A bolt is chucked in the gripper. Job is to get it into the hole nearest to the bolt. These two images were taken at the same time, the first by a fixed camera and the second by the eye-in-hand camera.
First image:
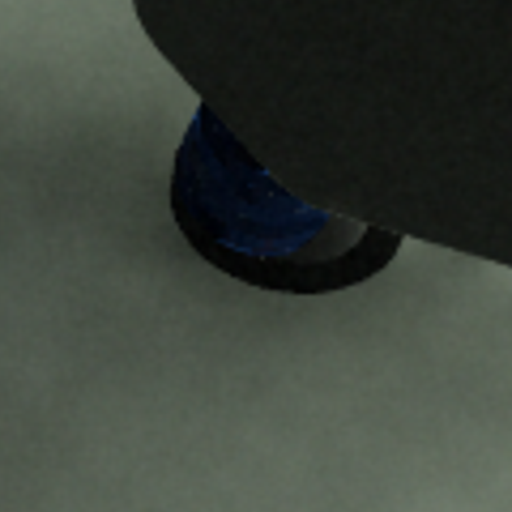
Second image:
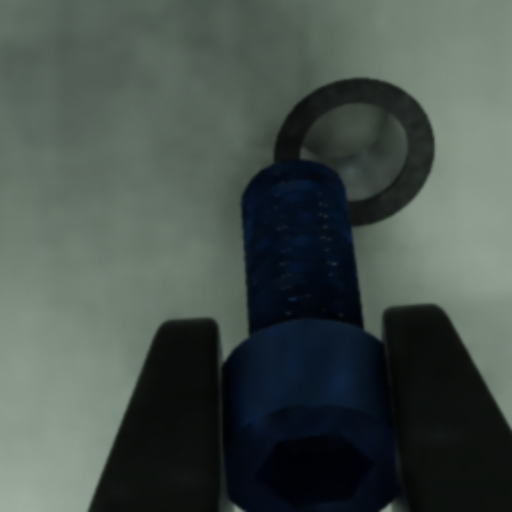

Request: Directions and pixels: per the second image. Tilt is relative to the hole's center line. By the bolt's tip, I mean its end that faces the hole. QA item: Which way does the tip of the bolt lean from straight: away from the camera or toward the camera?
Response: The tip leans 13° toward the camera.
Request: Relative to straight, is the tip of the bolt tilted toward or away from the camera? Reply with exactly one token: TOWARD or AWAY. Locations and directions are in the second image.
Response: TOWARD
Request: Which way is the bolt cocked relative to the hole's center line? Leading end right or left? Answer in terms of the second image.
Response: right
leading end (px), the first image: [251, 188]
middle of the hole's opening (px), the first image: [290, 202]
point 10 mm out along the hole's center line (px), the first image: [316, 73]
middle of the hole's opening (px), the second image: [354, 154]
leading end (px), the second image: [293, 197]
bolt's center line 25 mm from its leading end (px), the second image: [308, 427]
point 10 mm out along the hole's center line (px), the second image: [372, 205]
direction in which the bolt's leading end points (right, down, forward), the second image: [0.05, -0.68, 0.73]
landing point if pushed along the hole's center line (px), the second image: [285, 166]
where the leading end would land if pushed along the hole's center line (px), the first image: [238, 264]
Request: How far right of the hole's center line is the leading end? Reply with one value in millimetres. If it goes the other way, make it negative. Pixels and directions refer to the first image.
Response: -2.1
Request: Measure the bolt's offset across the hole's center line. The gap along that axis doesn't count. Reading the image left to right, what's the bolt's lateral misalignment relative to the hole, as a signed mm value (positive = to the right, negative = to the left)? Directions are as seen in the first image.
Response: -2.1 mm
